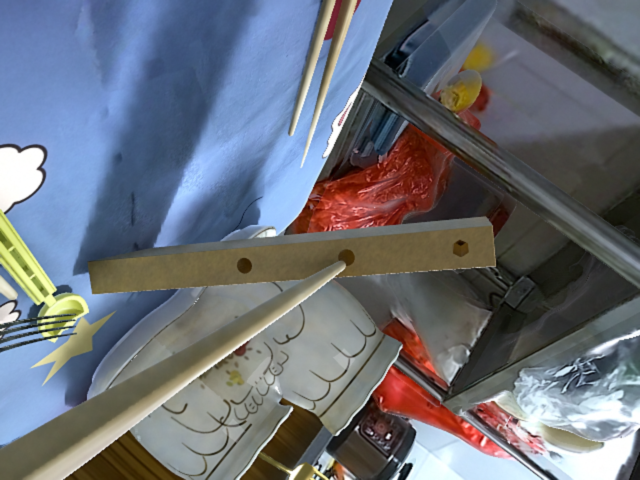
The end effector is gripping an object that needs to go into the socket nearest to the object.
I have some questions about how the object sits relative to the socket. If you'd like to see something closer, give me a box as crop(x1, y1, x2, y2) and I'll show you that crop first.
crop(300, 220, 400, 320)
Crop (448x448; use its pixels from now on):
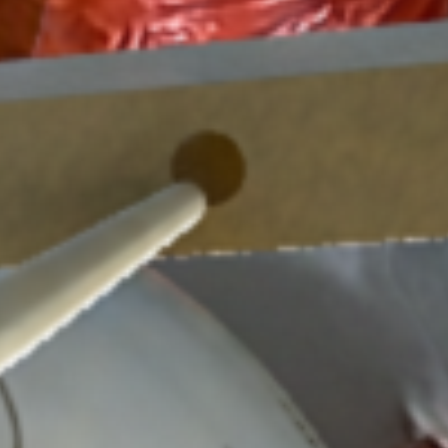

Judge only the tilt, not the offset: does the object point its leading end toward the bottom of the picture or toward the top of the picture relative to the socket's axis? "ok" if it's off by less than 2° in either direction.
ok

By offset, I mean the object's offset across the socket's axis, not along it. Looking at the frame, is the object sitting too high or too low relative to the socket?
Too low

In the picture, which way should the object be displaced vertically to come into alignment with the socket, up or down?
Up

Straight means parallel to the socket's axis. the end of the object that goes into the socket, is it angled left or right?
right

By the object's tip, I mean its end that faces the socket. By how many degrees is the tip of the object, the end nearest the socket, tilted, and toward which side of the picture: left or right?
3.0° to the right

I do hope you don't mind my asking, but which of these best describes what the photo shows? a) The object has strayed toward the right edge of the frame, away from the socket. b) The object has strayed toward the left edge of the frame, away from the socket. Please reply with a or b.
b

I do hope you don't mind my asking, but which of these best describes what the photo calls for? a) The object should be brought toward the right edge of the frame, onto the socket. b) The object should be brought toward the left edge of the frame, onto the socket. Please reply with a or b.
a

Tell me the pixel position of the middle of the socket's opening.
(208, 168)

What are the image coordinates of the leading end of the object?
(189, 200)

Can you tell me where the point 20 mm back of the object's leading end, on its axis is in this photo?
(126, 240)

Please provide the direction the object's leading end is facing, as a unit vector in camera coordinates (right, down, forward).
[0.31, -0.13, 0.94]

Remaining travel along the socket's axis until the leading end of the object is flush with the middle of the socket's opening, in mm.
Unclear when looking along the axis: probably 0 to 17 mm. A side view would settle it.

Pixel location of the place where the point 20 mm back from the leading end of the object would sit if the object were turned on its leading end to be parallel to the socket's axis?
(138, 235)

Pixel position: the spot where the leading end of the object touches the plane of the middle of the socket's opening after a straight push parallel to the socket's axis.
(190, 199)
